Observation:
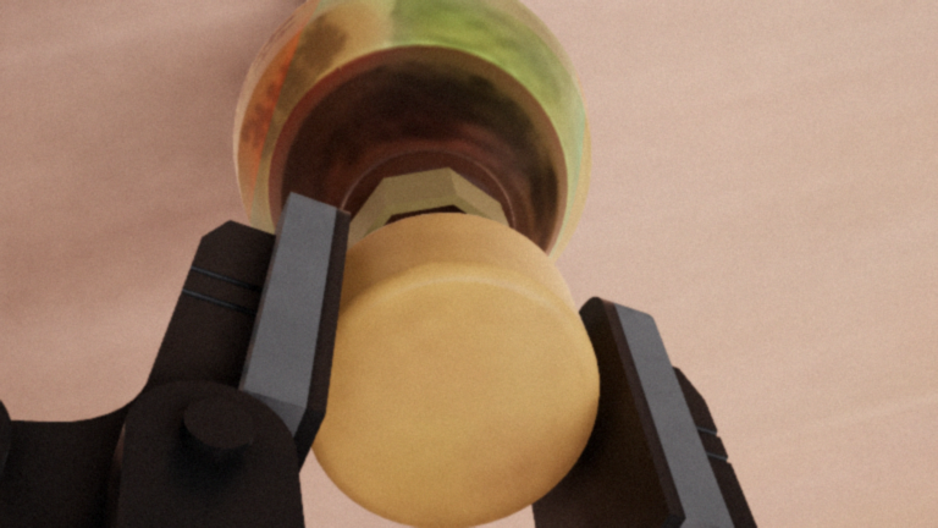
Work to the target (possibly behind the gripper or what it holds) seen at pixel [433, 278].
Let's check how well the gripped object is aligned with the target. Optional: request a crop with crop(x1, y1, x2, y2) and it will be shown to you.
crop(190, 38, 680, 528)
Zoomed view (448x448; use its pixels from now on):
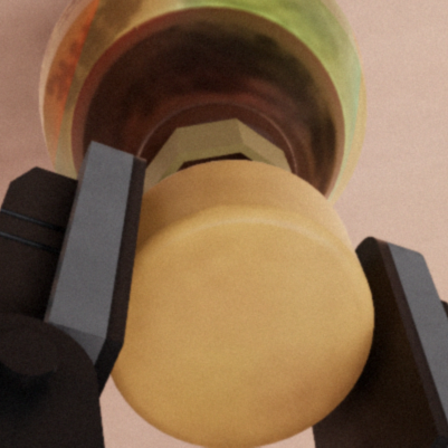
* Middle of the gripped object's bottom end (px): [229, 273]
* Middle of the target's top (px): [222, 219]
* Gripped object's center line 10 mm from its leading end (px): [237, 310]
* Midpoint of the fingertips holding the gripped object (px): [230, 285]
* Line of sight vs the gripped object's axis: 26 degrees
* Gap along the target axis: 29.7 mm
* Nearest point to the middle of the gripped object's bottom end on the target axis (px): [238, 310]
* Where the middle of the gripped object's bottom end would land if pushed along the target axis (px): [214, 189]
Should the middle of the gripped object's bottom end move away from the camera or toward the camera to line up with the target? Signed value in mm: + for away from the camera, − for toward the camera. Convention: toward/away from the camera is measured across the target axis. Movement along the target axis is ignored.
5.3
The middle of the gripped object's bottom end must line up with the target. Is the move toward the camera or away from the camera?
Away
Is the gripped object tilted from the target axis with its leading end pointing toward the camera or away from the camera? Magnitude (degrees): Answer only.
1 degree away
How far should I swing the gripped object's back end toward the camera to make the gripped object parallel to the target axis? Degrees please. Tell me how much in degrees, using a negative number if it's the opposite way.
-1
